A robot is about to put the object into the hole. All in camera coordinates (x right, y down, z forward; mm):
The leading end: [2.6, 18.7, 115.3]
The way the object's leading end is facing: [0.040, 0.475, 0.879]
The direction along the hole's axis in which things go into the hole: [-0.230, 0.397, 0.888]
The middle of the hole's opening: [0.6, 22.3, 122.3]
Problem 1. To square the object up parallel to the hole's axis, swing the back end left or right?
right

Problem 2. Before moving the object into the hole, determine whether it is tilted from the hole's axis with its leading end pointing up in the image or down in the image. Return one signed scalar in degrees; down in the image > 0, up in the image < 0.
4

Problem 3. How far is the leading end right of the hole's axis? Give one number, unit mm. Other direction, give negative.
0
